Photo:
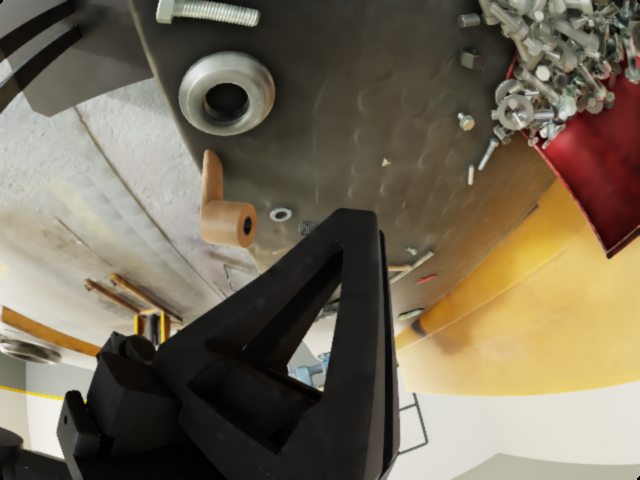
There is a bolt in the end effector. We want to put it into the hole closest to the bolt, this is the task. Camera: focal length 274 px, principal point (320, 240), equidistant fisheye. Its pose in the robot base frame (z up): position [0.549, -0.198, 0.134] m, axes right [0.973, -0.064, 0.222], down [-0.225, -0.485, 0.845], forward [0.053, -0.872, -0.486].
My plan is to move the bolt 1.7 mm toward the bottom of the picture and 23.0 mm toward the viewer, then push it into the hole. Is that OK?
No. That move goes the wrong way. Swing the bolt's tail end 22 deg away from the viewer, pivoting on its leading end. Shift the bolt 1.7 mm toward the bottom of the picture and 23.0 mm away from the viewer. Then push it straight in.
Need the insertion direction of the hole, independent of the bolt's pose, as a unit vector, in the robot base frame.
[-0.92, -0.02, -0.40]
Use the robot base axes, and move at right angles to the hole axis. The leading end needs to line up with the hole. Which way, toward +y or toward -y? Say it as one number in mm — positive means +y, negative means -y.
-20.8
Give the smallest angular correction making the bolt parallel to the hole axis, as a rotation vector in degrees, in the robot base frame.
[7, 10, -18]
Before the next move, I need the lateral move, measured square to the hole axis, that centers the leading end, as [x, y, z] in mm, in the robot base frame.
[4.4, -20.8, -9.0]
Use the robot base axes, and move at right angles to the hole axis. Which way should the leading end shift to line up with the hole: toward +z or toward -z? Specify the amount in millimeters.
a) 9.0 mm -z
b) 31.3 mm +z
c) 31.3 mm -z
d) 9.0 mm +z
a
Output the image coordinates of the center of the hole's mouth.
(247, 225)
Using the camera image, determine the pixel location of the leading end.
(302, 228)
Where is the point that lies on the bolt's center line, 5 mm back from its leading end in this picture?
(312, 229)
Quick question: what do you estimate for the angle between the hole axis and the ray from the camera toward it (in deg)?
65
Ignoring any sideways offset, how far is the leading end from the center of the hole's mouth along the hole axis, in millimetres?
33.6 mm
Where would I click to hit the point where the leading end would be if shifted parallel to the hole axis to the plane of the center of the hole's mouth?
(225, 219)
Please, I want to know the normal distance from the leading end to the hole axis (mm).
23.1
